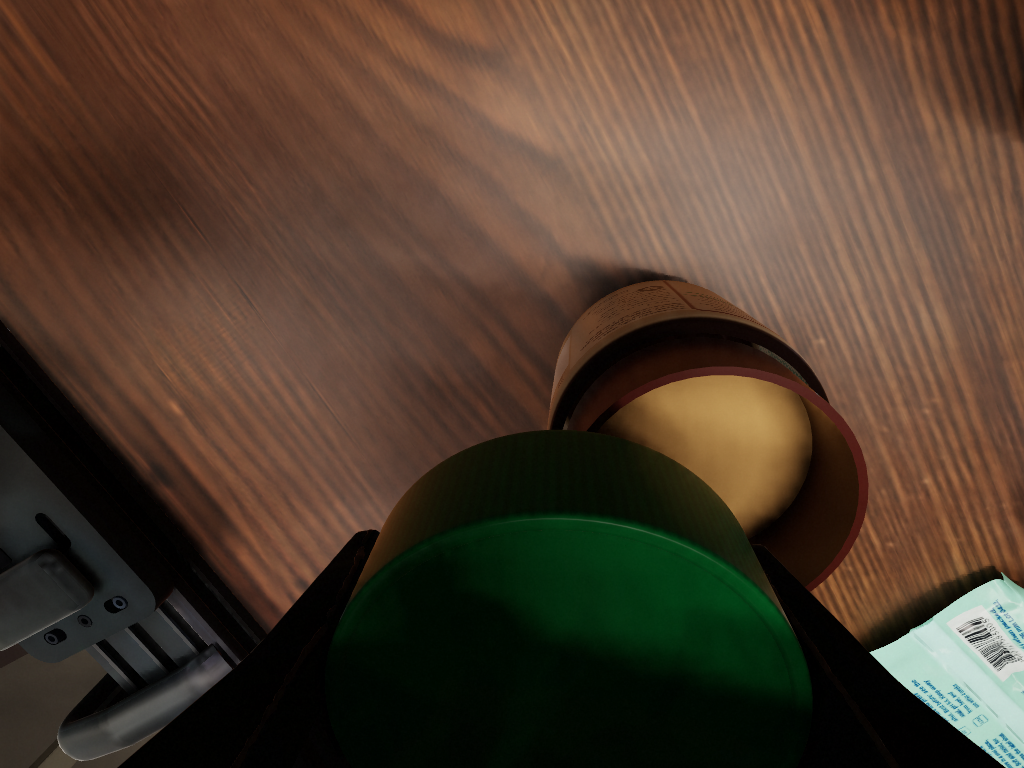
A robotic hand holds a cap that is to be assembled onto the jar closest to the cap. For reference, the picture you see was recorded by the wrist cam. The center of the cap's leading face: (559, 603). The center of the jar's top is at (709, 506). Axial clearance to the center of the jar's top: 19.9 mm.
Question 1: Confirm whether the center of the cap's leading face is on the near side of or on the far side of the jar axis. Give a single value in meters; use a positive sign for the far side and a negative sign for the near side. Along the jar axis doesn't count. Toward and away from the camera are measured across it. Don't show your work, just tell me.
0.002

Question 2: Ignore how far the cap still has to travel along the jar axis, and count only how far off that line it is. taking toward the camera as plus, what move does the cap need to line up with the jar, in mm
+2 mm

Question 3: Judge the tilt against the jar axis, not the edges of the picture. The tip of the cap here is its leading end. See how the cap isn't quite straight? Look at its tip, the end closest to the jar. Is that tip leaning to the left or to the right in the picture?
Left

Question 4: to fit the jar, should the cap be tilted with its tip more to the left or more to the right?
right

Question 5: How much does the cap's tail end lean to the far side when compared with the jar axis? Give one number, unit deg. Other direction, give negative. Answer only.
0.6
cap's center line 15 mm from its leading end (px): (559, 674)
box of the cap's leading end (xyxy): [371, 430, 757, 741]
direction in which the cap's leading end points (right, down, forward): [0.07, -0.34, 0.94]
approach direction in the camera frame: [0.10, -0.34, 0.94]
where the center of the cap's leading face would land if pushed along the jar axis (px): (561, 536)
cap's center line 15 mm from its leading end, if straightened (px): (556, 673)
